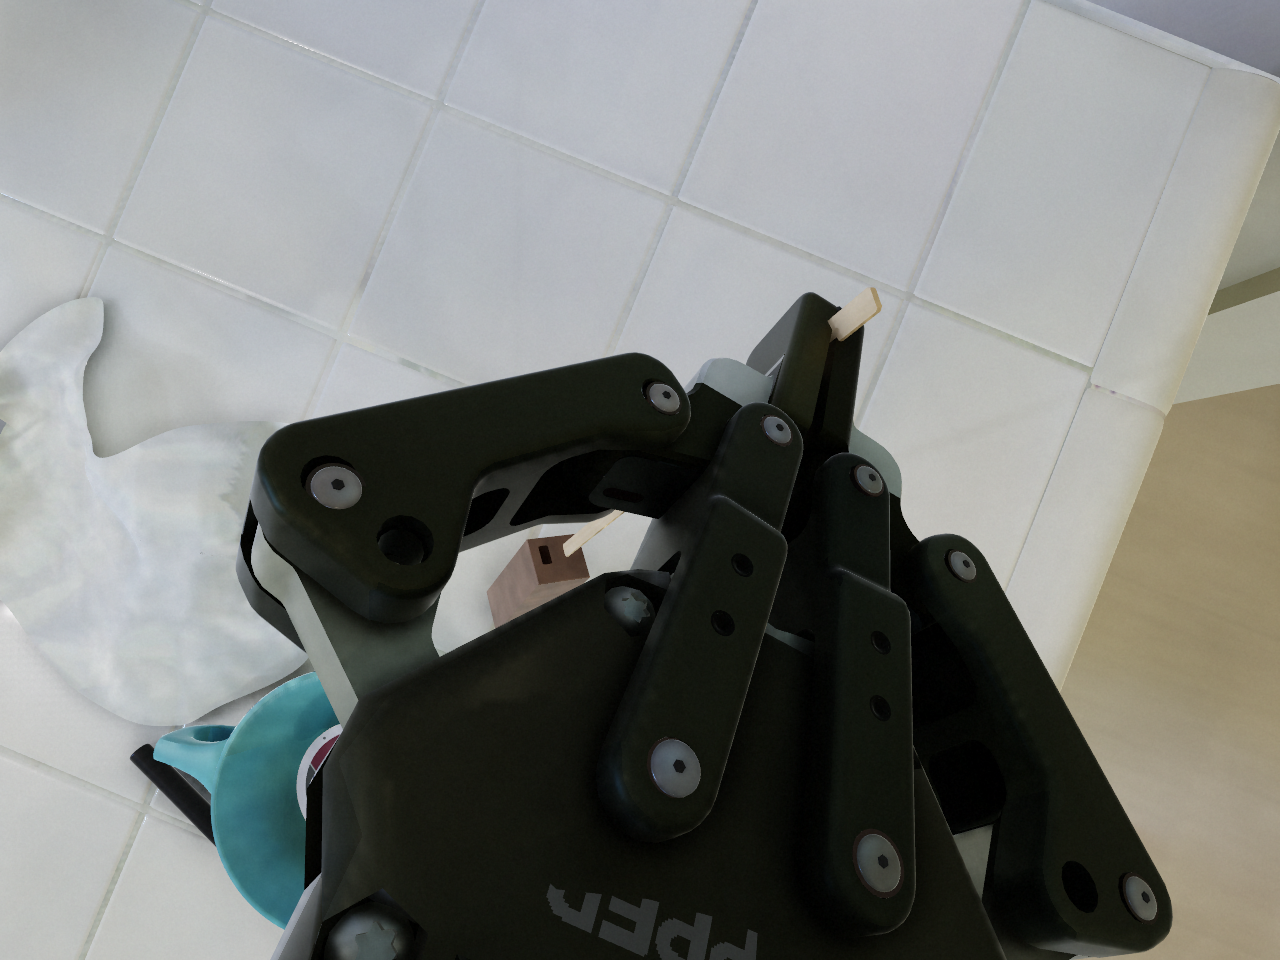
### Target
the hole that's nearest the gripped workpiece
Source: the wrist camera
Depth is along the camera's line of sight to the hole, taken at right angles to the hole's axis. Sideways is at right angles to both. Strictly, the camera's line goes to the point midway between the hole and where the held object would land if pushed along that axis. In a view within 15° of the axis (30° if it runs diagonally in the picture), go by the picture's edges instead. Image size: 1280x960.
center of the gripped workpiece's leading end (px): (565, 550)
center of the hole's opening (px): (545, 554)
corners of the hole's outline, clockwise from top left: (538, 546), (547, 545), (552, 563), (542, 564)
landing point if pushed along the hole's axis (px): (553, 563)
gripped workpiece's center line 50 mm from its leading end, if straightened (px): (622, 486)
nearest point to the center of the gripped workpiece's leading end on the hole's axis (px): (556, 541)

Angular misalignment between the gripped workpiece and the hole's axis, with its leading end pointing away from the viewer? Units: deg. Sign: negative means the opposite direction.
10.0

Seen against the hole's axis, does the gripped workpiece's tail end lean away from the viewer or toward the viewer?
toward

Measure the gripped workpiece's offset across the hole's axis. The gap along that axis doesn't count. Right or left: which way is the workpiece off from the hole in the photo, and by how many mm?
Right, 4.5 mm

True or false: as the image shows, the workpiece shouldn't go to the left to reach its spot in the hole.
False

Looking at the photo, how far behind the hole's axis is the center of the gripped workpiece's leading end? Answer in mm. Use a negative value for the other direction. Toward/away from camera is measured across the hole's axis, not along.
-0.4
